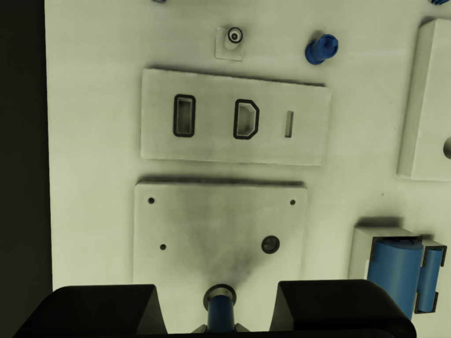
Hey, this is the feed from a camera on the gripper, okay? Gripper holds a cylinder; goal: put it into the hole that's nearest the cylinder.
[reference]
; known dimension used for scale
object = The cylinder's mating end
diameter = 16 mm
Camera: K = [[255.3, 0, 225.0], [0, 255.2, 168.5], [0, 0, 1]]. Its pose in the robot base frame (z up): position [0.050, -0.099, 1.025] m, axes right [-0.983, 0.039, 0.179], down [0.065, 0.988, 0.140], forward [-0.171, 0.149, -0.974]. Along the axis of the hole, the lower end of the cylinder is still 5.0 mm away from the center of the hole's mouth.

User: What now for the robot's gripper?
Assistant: Tilt the cylinder's rear end 9.7° right, pivoting on its leading end. Then push it straight in.

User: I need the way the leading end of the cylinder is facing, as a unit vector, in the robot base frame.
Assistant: [-0.16, -0.06, -0.99]

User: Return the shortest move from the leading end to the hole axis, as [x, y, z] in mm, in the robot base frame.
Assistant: [-0.3, -0.4, 0.0]
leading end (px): (220, 305)
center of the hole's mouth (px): (220, 299)
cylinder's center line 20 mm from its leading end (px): (220, 330)
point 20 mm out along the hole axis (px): (225, 321)
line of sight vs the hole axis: 36.3°
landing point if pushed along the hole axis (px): (219, 300)
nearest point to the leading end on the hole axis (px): (221, 304)
